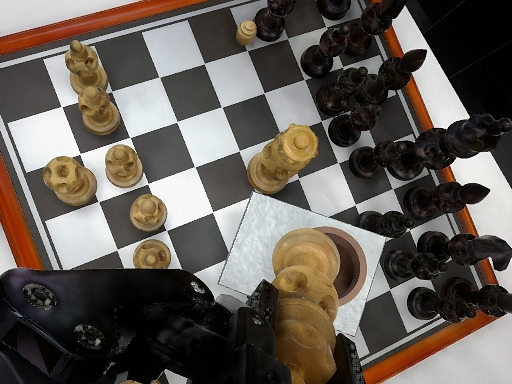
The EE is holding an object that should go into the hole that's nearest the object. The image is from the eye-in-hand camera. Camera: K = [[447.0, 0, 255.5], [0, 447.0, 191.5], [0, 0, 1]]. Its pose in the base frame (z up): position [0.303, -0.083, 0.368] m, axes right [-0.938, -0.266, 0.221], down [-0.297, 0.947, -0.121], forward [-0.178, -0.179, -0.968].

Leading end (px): [305, 259]
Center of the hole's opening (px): [325, 266]
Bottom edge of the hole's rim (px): [326, 301]
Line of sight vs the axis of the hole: 4 degrees
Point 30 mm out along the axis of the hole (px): [327, 263]
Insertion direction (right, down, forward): [0.11, 0.21, 0.97]
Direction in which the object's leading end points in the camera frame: [0.15, -0.21, 0.97]
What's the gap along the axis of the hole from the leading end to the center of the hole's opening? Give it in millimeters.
Hard to tell from nearly end-on: about 15 to 43 mm. A look from the side would settle it.
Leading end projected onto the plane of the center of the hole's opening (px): [305, 263]
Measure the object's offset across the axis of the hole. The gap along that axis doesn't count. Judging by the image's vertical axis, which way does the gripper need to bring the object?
Down
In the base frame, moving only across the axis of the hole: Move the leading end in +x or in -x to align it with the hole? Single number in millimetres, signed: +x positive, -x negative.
-11
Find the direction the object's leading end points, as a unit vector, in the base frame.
[-0.25, -0.41, -0.88]
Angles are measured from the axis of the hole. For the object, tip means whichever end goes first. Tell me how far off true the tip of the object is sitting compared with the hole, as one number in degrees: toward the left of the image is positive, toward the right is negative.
-3°
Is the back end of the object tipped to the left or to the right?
left
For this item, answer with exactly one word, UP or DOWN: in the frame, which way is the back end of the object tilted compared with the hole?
DOWN
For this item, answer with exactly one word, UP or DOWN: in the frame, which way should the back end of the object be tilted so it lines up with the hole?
UP
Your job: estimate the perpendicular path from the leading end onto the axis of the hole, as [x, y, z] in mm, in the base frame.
[-11.2, -1.0, 4.0]
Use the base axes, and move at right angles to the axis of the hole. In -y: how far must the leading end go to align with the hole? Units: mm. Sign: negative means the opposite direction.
+1
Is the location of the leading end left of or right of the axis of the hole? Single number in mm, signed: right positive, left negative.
-12
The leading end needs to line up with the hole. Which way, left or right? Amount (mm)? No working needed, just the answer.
Right, 12 mm
